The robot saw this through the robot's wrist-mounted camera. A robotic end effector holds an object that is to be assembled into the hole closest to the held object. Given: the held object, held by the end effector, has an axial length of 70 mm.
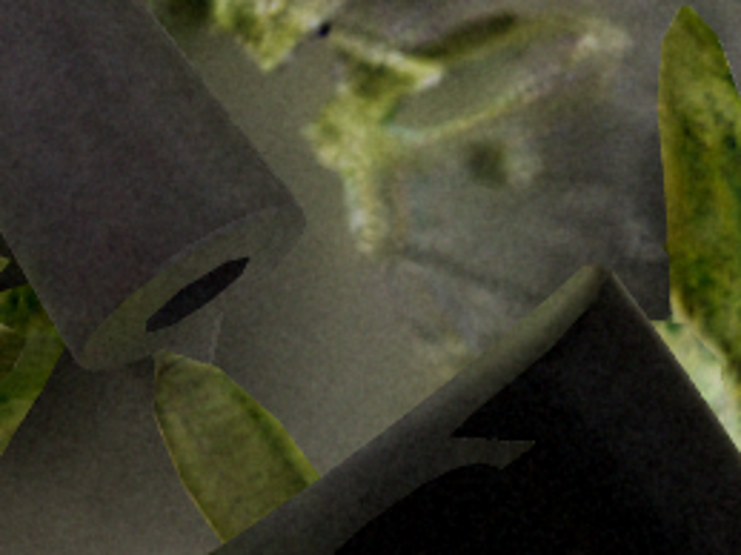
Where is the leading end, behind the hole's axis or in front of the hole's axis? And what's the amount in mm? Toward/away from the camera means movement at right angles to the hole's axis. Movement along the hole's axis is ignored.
4.2 mm behind

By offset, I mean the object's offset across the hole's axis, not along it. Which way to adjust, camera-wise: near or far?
Near.

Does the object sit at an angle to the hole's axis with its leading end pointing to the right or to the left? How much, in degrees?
1 degree left
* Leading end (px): (161, 356)
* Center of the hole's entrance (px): (196, 295)
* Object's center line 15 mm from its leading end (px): (235, 462)
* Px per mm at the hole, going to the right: 8.9
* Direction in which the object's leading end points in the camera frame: [-0.57, -0.75, 0.34]

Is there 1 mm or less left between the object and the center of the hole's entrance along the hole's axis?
No
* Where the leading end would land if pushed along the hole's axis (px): (149, 337)
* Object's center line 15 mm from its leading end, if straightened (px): (233, 463)
